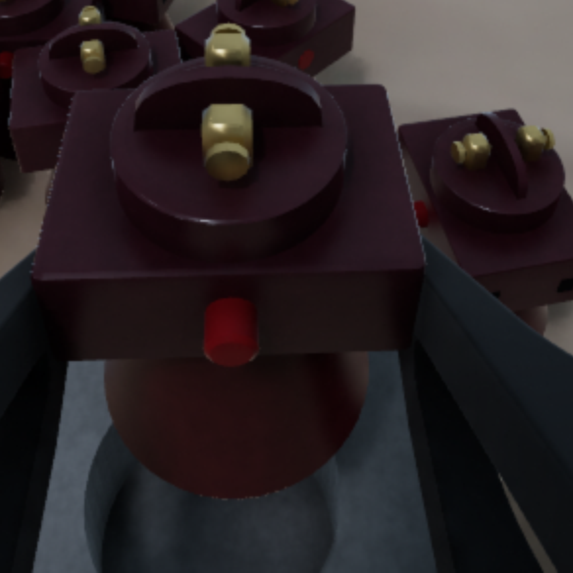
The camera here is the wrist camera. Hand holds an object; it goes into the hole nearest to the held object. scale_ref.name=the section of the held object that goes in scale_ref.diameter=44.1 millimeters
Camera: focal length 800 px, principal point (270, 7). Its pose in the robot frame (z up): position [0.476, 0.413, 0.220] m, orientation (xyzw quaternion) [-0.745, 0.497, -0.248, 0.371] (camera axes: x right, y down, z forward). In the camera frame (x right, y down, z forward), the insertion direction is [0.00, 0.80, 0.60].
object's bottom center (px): (237, 359)
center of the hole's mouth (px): (213, 486)
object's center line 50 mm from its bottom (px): (229, 151)
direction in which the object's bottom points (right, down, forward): [-0.01, 0.81, 0.59]
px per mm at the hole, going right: 5.6
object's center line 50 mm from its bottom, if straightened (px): (228, 155)
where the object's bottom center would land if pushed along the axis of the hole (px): (240, 432)
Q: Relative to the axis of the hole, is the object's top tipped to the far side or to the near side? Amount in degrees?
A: far side, 1 degree
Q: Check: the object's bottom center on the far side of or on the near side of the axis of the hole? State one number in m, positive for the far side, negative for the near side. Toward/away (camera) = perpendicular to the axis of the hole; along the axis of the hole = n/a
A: 0.009
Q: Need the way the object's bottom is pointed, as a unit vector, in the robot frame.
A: [-0.02, 0.00, -1.00]
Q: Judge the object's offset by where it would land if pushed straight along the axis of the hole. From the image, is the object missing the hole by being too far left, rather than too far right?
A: No
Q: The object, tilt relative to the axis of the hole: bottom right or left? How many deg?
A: 0 degrees
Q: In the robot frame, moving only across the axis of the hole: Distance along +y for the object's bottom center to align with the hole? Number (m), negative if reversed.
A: 0.001
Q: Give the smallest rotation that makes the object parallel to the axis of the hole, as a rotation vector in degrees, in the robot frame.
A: [0, -1, 0]
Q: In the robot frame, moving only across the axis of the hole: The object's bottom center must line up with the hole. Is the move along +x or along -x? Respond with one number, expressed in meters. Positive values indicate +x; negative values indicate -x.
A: -0.011
